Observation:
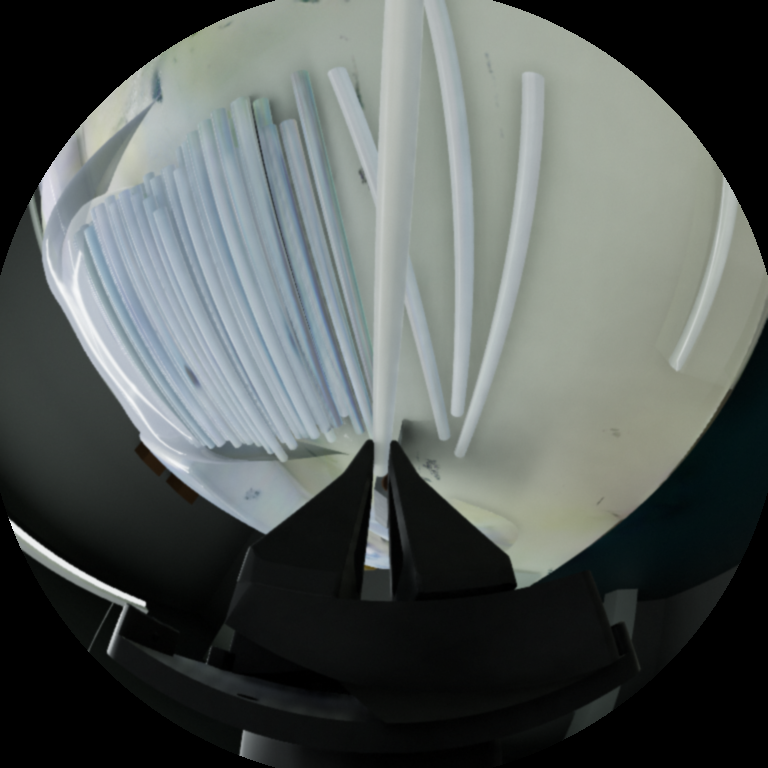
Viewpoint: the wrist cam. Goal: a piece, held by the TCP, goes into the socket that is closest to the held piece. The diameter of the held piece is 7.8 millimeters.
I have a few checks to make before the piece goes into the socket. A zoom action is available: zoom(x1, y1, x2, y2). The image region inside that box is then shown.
zoom(330, 430, 430, 530)
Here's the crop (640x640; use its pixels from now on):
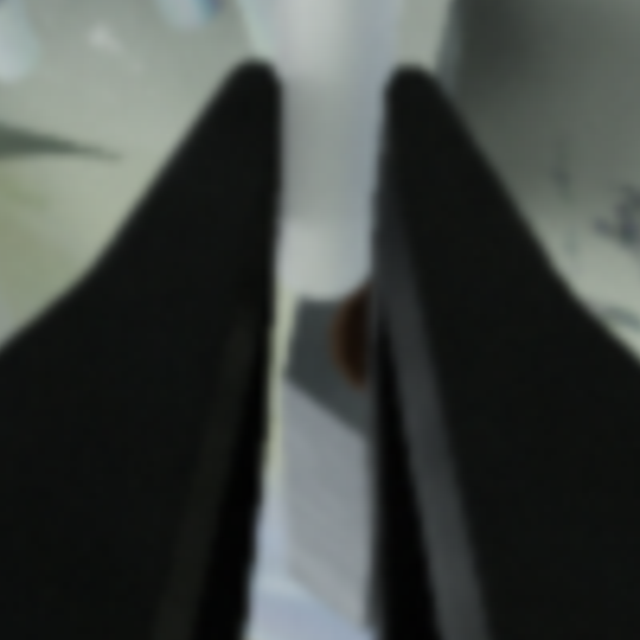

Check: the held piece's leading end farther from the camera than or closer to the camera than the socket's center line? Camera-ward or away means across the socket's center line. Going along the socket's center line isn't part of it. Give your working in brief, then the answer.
Leading end at (322, 257), socket at (400, 338)
Gap along the axis ≈ 26.2 mm
Pushed straight in, it lands at (320, 392)
Its miss has a component of 58.6 px closer to the camera
Scale that way ≈ 10.0 px/mm
Offset = 58.6 / 10.0 = 5.9 mm
Answer: Closer
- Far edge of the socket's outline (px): (403, 283)
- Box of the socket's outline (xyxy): [337, 283, 463, 395]
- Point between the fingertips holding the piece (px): (330, 134)
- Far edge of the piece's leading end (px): (326, 213)
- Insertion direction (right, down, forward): [-0.02, 0.72, 0.70]
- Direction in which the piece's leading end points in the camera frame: [-0.04, 0.71, 0.70]
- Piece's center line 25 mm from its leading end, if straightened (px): (326, 76)
